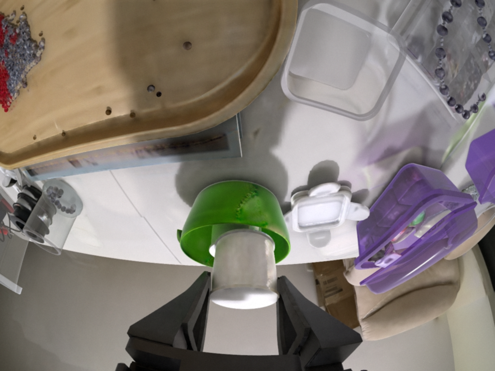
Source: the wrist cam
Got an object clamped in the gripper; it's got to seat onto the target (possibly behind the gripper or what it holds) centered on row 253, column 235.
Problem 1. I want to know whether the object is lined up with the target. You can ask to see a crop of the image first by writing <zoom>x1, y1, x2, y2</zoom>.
<zoom>190, 190, 350, 350</zoom>
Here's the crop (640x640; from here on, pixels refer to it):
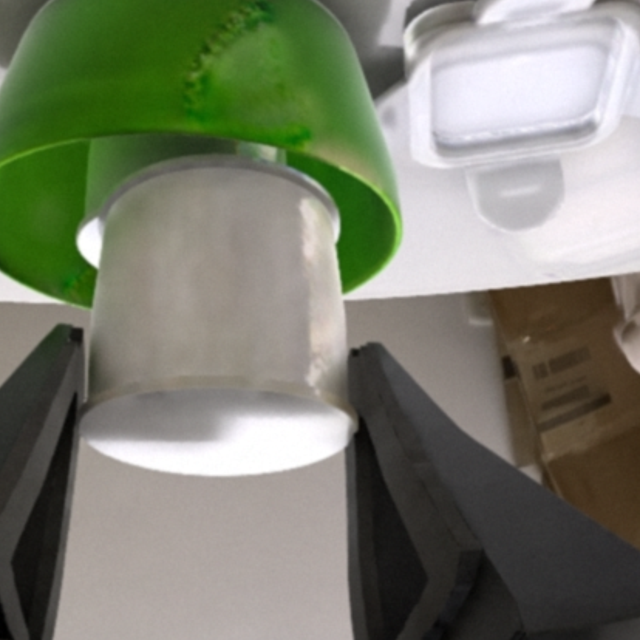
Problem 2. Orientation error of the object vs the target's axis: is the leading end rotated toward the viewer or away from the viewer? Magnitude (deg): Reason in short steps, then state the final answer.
Leading end at (219, 225)
30 mm back along its center line: (217, 359)
If it were straight, that would be at (216, 366)
The difference has a component of 5.7 px toward the viewer
At about 1.56 px/mm, that's 5.7 / 1.56 = 3.7 mm
Its back end leans asin(3.7 / 30) = 7° that way, so its leading end points away from the viewer
Answer: away, 7°
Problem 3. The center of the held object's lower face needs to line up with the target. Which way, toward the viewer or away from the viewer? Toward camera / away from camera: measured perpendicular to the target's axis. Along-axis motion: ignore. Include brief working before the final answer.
Leading end at (219, 225), target at (183, 251)
Gap along the axis ≈ 3.9 mm
Pushed straight on, it lands at (219, 208)
Its miss has a component of 44.0 px toward the viewer
Scale that way ≈ 2.01 px/mm
Offset = 44.0 / 2.01 = 21.9 mm
Answer: away
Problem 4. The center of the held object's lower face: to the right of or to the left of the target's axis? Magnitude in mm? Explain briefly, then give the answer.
Leading end at (219, 225), target at (183, 251)
Gap along the axis ≈ 3.9 mm
Pushed straight on, it lands at (219, 208)
Its miss has a component of 34.5 px to the right
Scale that way ≈ 4.65 px/mm
Offset = 34.5 / 4.65 = 7.4 mm
Answer: right, 7.4 mm
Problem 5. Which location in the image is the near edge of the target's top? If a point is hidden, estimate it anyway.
(183, 201)
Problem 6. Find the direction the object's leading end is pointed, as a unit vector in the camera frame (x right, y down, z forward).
[0.00, -0.65, 0.76]
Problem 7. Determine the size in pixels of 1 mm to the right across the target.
4.4
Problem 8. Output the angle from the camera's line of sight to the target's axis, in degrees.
65°
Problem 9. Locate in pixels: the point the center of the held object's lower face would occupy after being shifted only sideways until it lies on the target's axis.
(182, 267)
